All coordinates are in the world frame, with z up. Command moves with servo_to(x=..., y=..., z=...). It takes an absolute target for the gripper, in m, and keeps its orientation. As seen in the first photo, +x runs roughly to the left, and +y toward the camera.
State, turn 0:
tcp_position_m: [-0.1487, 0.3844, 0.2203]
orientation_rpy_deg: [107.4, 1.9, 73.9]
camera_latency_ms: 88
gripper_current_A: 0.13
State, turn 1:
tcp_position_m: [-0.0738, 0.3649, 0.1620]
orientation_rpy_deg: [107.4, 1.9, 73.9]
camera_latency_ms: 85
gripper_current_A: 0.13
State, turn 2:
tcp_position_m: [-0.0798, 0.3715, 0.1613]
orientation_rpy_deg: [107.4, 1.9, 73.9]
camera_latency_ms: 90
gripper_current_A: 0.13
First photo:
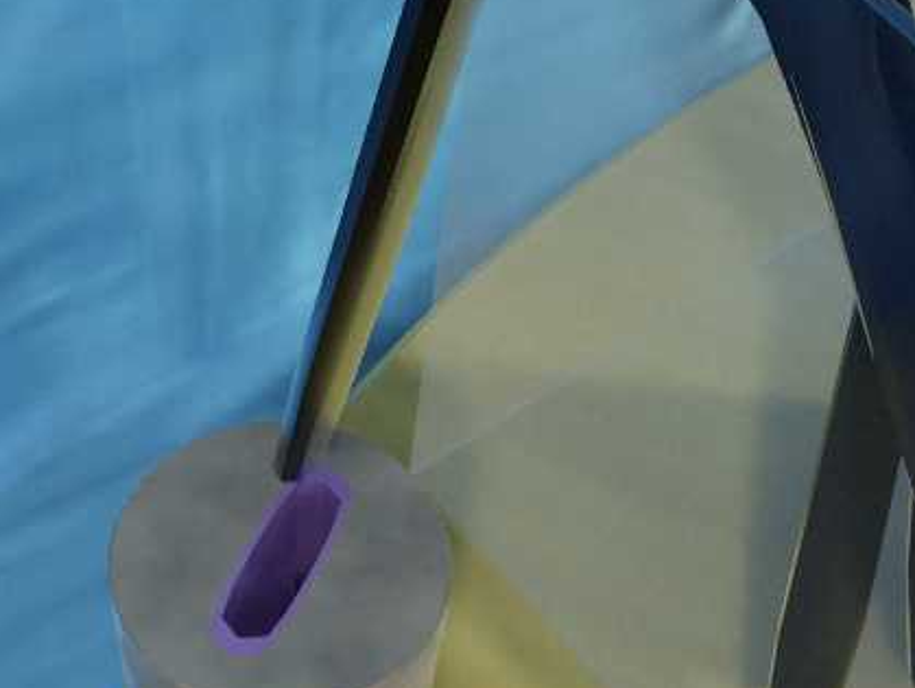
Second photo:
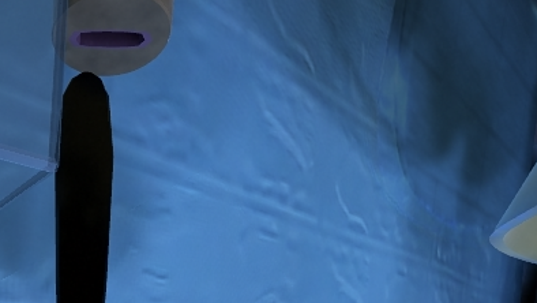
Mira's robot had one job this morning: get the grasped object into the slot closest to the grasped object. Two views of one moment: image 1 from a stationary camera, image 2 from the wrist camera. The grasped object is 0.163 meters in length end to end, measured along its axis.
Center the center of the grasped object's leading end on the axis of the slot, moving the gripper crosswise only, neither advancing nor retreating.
servo_to(x=-0.0791, y=0.3765, z=0.1613)
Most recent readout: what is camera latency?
90 ms
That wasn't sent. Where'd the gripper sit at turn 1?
[-0.0738, 0.3649, 0.1620]
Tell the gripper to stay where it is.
servo_to(x=-0.0798, y=0.3715, z=0.1613)
